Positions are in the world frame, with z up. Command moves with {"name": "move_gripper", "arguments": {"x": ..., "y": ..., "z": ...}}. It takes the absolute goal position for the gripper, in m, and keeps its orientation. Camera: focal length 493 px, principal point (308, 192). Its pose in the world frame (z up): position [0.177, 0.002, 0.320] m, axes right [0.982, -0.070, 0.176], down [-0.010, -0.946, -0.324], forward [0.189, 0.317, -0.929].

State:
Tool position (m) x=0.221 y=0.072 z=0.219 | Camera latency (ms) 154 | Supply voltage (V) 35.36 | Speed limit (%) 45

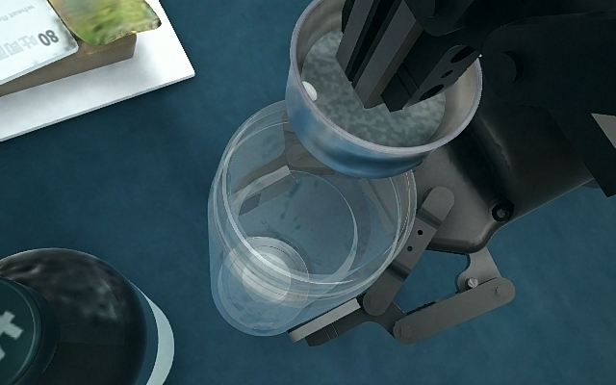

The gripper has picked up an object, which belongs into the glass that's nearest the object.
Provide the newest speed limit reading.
45%

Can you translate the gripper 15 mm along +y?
{"name": "move_gripper", "arguments": {"x": 0.221, "y": 0.087, "z": 0.219}}

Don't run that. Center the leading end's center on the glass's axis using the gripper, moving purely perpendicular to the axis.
{"name": "move_gripper", "arguments": {"x": 0.209, "y": 0.051, "z": 0.219}}
